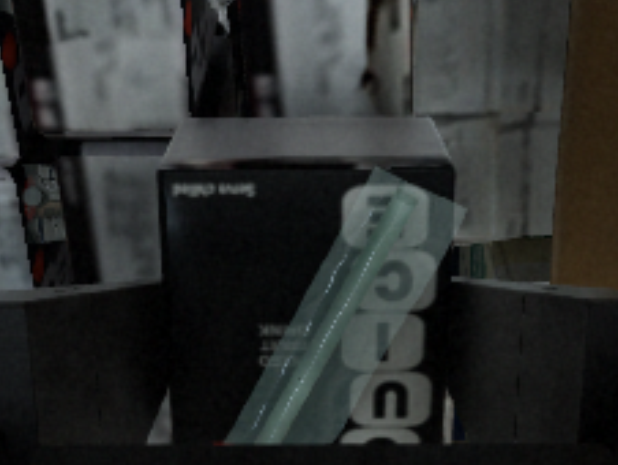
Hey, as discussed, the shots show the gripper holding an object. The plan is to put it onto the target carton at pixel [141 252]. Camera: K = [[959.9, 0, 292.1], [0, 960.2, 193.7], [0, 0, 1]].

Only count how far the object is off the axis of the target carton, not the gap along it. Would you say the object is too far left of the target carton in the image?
No
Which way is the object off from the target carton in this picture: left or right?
right
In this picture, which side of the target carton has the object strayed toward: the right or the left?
It has strayed toward the right.
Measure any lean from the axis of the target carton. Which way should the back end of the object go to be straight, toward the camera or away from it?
Away from the camera, by 12.2°.
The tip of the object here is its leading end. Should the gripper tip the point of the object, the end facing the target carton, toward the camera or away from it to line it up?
Toward the camera
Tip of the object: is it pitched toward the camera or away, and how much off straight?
Away, 12.2°
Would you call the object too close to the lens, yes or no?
Yes
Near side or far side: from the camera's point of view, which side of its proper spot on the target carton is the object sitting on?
Near side
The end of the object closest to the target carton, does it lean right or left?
It leans right.
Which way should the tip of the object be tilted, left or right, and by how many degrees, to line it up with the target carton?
Left, 1.8 degrees
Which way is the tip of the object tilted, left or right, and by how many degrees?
Right, 1.8 degrees
